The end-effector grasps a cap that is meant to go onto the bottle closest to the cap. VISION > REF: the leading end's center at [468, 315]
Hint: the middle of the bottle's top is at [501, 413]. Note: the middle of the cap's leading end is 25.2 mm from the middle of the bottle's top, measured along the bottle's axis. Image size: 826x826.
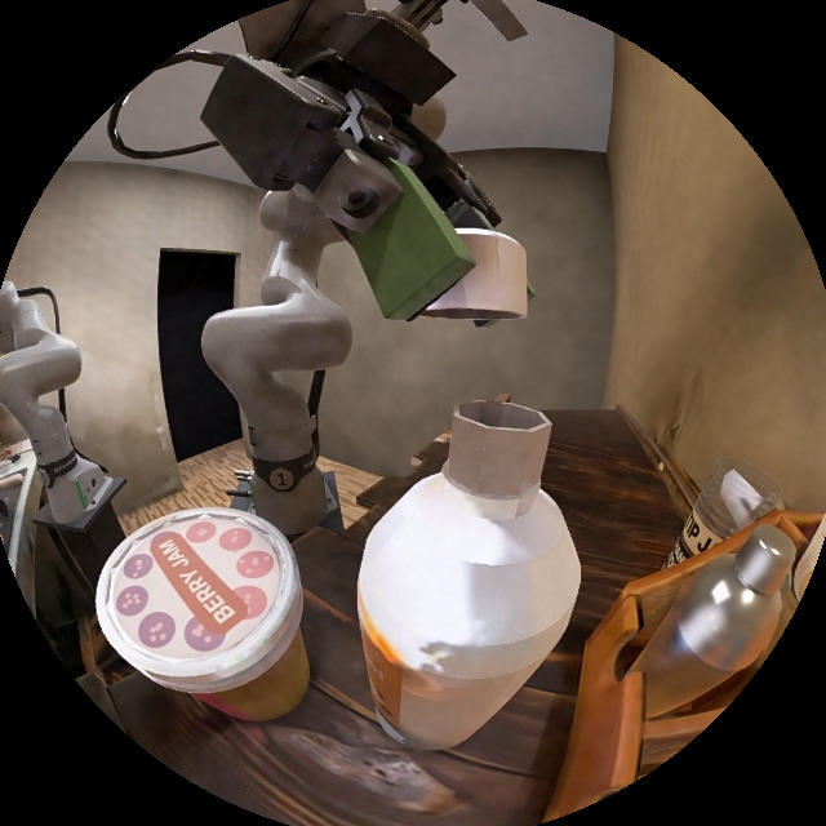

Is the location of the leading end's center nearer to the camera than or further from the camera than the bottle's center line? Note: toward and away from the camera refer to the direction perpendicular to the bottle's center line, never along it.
further
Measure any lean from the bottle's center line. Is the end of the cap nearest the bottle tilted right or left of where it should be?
right
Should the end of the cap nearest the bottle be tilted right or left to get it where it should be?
left
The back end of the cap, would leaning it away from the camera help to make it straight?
No
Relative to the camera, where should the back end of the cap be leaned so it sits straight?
Toward the camera
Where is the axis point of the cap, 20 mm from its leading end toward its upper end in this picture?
[467, 248]
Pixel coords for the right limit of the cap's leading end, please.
[526, 317]
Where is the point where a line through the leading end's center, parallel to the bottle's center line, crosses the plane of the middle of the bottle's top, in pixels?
[461, 401]
